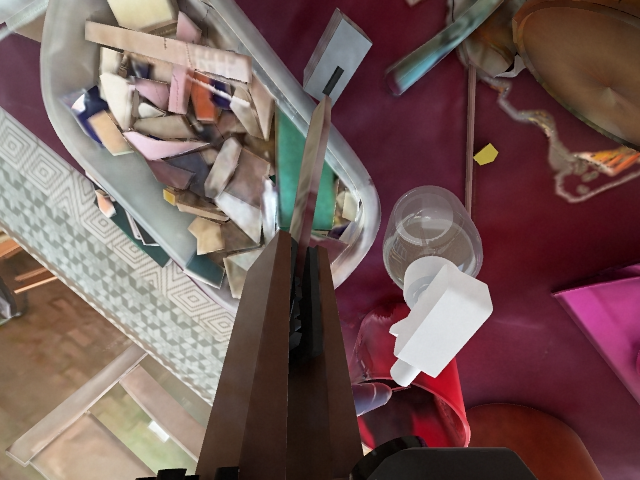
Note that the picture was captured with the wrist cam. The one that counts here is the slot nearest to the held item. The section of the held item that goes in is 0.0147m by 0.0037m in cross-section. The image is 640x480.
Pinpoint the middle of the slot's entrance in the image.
(332, 81)
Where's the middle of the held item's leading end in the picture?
(321, 105)
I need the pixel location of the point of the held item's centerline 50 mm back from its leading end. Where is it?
(310, 171)
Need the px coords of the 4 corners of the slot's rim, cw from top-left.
(337, 65), (344, 70), (328, 96), (321, 92)
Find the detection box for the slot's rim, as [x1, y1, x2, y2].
[321, 65, 344, 96]
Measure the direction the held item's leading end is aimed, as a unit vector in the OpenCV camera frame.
[0.11, -0.84, 0.53]
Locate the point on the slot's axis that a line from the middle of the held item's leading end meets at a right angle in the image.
(334, 89)
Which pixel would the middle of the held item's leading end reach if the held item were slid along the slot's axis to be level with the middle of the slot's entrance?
(321, 96)
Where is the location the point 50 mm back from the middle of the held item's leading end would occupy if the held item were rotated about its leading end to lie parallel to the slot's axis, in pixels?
(326, 151)
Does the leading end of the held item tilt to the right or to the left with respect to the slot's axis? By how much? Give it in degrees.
right, 10 degrees
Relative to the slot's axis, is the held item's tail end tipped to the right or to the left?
left
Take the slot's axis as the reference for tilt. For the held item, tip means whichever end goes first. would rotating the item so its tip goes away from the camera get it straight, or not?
yes
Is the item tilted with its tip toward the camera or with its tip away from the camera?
It's tilted 10° with its tip toward the camera.
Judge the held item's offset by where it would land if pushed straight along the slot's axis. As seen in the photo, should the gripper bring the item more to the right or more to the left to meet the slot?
It should bring it more to the right.
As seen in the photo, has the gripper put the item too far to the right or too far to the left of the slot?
It has put it too far to the left.
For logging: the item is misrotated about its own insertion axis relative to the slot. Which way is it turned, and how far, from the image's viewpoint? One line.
clockwise 3 degrees
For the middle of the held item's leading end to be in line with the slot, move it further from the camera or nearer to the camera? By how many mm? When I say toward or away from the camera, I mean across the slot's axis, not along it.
nearer, 6.4 mm
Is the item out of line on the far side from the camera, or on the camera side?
On the far side from the camera, 6.4 mm.
